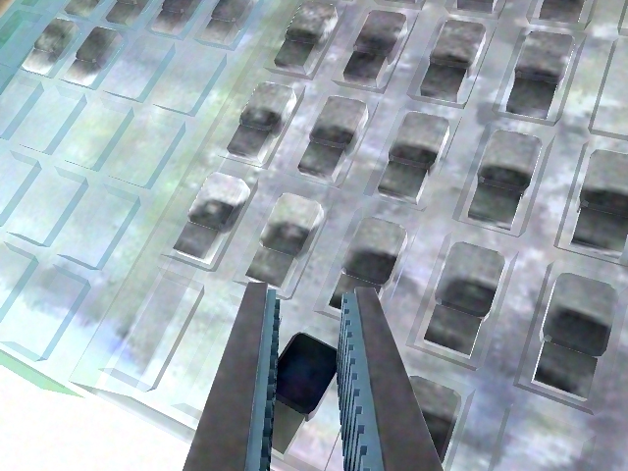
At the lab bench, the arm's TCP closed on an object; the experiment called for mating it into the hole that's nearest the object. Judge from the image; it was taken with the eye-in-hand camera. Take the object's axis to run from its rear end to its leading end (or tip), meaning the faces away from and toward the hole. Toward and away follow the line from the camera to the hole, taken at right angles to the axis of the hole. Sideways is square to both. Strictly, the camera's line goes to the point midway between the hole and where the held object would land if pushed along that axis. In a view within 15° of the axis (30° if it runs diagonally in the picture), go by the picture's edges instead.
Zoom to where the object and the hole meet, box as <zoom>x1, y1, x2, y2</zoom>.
<zoom>140, 221, 390, 471</zoom>
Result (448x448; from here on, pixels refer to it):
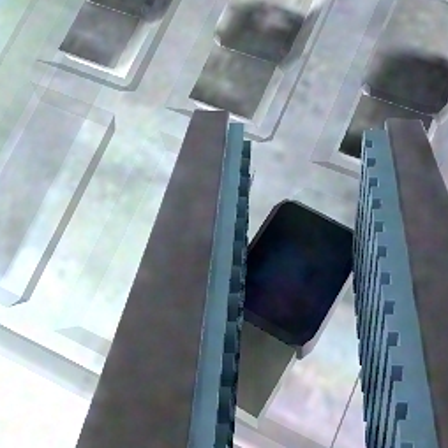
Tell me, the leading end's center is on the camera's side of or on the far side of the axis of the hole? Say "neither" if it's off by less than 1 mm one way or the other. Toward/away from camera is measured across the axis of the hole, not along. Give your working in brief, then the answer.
Leading end at x=274, y=316, hole at x=311, y=316
Gap along the axis ≈ 5.3 mm
Pushed straight in, it lands at x=283, y=321
Its miss has a component of 22.3 px away from the camera
Scale that way ≈ 6.67 px/mm
Offset = 22.3 / 6.67 = 3.3 mm
=> far side
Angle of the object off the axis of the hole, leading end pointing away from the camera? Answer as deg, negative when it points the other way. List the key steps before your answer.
Leading end at x=274, y=316
10 mm back along its center line: x=275, y=287
If it were straight, that would be at x=253, y=305
The difference has a component of 8.9 px towards the camera
At about 7.23 px/mm, that's 8.9 / 7.23 = 1.2 mm
Its rear end leans asin(1.2 / 10) = 7° that way, so its leading end points away from the camera
=> +7
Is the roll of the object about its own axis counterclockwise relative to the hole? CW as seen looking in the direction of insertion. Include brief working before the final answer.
Across its leading end, its midline runs from x=230, y=291 to x=318, y=341
Matched to the hole, that would run from x=228, y=294 to x=320, y=338
So it's rolled about 4° clockwise
=> no
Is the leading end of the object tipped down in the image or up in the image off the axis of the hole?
down
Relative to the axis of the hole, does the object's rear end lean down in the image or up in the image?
up
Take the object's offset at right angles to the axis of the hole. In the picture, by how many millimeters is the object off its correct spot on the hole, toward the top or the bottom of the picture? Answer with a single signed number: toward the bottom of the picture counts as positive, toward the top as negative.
+2.4 mm
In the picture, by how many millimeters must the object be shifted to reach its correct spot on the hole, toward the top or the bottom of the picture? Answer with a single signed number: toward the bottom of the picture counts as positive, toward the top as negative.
-2.4 mm
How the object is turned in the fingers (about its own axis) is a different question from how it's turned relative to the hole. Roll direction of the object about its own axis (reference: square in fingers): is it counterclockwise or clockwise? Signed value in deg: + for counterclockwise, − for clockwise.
-29
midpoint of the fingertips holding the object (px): x=303, y=203
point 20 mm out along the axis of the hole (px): x=274, y=294
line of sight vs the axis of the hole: 15°
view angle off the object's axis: 22°
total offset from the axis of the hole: 4.1 mm
